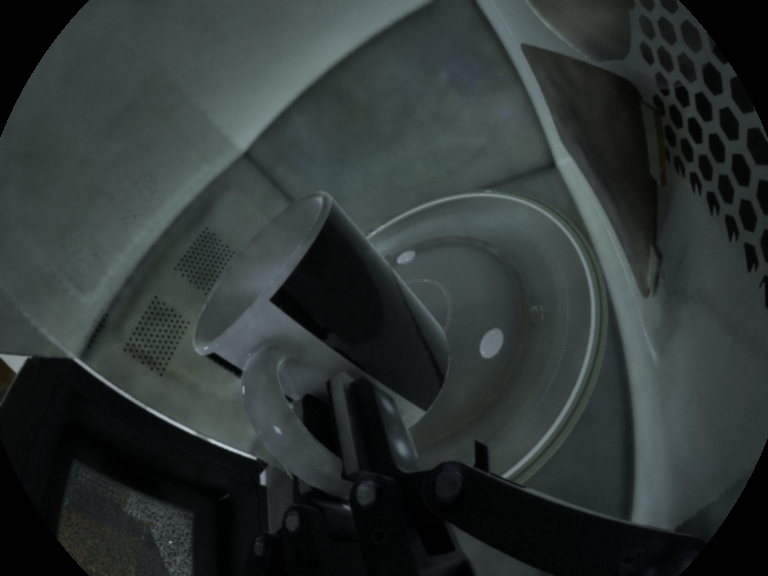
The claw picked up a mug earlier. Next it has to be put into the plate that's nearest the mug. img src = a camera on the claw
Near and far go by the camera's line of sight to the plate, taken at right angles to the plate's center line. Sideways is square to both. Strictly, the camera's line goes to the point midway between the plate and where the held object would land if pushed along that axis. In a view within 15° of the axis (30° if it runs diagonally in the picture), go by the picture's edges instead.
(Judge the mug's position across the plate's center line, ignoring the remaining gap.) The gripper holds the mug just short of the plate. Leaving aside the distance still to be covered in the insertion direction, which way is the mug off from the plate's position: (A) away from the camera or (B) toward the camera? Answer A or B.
B
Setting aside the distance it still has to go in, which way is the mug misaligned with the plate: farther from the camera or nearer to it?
Nearer
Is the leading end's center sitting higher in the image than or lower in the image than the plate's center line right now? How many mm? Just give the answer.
lower, 29.6 mm
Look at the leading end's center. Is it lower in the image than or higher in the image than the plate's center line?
lower
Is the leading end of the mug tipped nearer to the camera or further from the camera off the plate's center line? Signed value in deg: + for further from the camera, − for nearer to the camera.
1
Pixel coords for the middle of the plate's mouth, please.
x=392, y=315
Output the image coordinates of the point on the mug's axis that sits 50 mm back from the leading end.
x=325, y=325
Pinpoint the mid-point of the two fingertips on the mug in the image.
x=336, y=399
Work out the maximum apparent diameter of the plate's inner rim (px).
352 px
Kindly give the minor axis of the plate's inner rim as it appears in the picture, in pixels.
260 px
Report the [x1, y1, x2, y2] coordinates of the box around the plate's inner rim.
[276, 197, 585, 508]
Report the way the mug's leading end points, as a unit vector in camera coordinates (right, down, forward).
[0.56, 0.60, 0.57]
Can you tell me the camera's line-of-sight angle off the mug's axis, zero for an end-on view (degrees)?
44°
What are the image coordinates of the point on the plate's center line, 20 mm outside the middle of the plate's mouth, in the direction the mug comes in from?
x=375, y=299
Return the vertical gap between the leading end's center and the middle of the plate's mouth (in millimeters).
8.4 mm
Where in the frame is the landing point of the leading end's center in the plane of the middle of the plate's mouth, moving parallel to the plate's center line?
x=393, y=377
